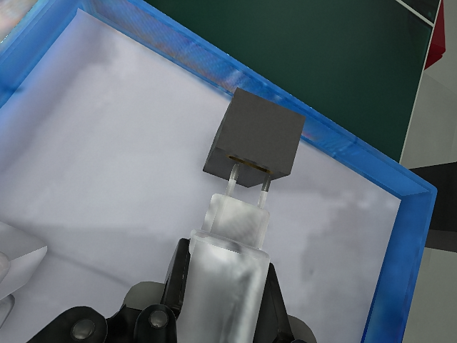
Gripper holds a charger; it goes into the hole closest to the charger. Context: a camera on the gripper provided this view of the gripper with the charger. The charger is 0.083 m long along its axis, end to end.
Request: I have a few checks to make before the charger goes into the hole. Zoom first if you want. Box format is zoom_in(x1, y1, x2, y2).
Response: zoom_in(170, 120, 360, 310)
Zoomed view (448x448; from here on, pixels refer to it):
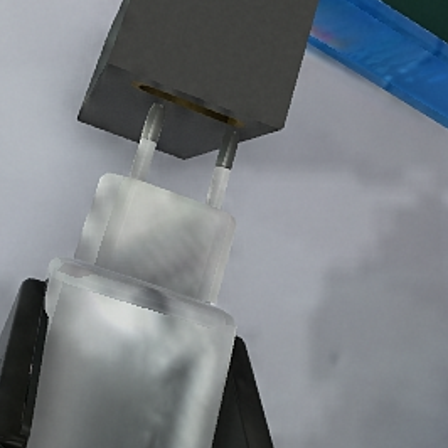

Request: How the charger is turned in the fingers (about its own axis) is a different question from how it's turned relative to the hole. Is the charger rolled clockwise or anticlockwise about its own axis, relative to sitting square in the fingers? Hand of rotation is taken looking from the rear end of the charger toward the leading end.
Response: Anticlockwise

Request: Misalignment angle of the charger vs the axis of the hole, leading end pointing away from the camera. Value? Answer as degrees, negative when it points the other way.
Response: +1

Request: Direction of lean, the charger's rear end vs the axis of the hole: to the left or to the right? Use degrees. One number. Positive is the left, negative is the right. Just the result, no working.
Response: -1

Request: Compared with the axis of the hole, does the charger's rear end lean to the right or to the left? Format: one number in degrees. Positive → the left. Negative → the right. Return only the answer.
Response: -1

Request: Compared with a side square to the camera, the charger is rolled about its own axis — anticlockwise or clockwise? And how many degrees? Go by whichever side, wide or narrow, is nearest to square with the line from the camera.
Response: 13° clockwise

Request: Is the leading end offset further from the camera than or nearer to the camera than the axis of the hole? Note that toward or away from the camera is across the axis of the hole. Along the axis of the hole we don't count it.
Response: Further

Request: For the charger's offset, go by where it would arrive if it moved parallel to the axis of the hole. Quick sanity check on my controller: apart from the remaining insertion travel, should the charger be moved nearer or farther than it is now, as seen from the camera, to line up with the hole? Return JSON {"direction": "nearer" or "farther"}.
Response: {"direction": "nearer"}
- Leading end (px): (197, 117)
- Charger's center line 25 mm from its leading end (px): (165, 222)
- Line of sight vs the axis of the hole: 74°
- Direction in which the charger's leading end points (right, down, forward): [0.30, -0.93, 0.23]

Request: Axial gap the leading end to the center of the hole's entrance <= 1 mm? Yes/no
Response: Yes
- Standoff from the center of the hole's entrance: 0.5 mm
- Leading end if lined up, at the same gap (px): (188, 107)
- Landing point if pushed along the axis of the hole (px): (197, 115)
